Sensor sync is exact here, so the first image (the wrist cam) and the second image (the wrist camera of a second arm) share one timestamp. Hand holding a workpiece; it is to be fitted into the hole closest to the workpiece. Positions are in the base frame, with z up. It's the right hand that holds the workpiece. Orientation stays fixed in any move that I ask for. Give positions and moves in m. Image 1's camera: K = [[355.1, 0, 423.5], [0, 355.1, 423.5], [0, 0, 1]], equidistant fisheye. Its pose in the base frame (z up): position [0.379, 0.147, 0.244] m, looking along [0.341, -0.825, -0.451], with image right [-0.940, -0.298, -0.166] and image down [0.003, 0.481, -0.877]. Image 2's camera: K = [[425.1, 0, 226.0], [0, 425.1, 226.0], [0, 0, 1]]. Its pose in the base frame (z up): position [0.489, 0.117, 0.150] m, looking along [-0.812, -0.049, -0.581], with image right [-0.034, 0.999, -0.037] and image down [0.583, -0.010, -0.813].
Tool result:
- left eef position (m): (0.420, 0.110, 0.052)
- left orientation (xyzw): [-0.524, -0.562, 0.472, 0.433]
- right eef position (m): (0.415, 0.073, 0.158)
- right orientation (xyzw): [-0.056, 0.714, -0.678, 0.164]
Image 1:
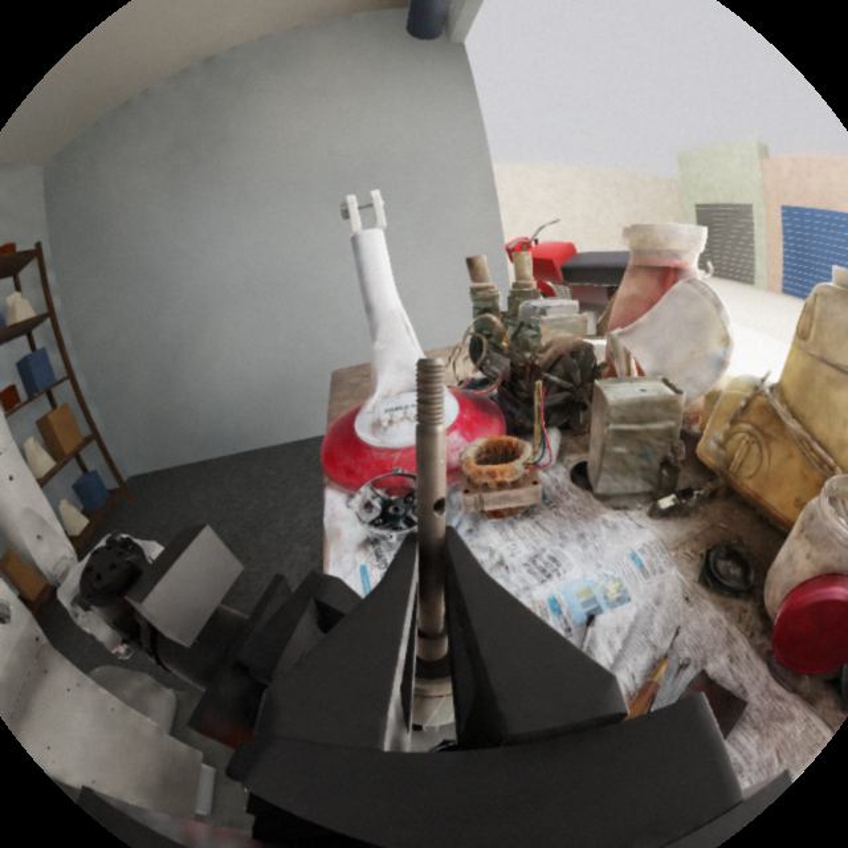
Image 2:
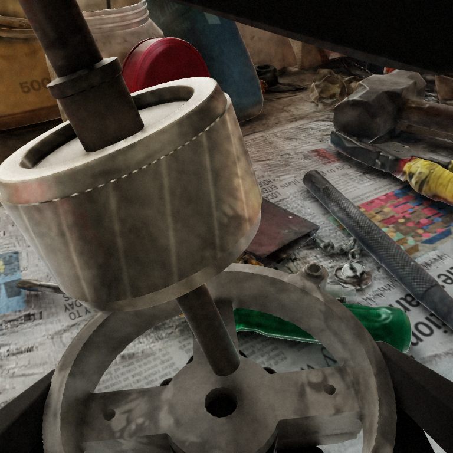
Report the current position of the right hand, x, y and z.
(0.415, 0.073, 0.158)
